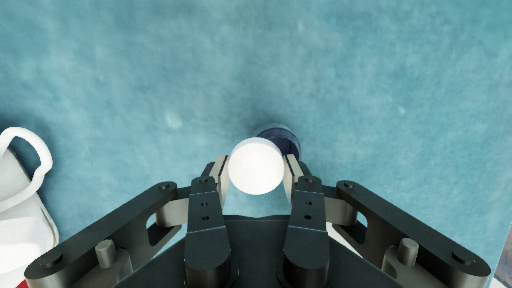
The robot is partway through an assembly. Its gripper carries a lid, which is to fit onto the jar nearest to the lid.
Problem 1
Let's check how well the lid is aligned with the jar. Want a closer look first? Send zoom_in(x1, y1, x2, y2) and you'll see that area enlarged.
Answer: zoom_in(170, 90, 330, 250)
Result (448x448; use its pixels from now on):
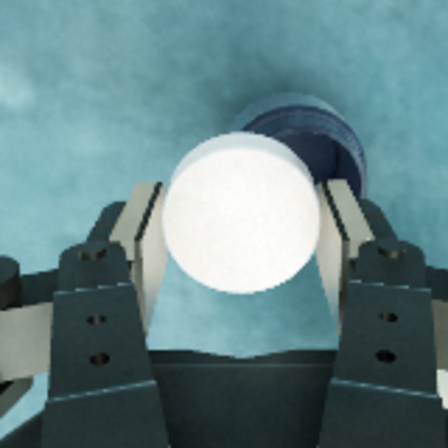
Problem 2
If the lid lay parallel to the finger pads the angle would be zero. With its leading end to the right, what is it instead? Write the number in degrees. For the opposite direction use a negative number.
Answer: 0
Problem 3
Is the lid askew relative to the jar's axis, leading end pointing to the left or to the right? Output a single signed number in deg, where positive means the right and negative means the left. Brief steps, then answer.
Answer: Leading end at (241, 204)
10 mm back along its center line: (241, 220)
If it were straight, that would be at (244, 219)
The difference has a component of 3.0 px to the left
At about 3.96 px/mm, that's 3.0 / 3.96 = 0.8 mm
Its rear end leans asin(0.8 / 10) = 5° that way, so its leading end points to the right
Answer: 5
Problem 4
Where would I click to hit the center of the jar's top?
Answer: (302, 189)
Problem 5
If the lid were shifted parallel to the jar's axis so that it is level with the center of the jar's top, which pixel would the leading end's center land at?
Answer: (241, 201)
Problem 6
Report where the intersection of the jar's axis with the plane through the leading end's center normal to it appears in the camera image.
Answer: (304, 192)
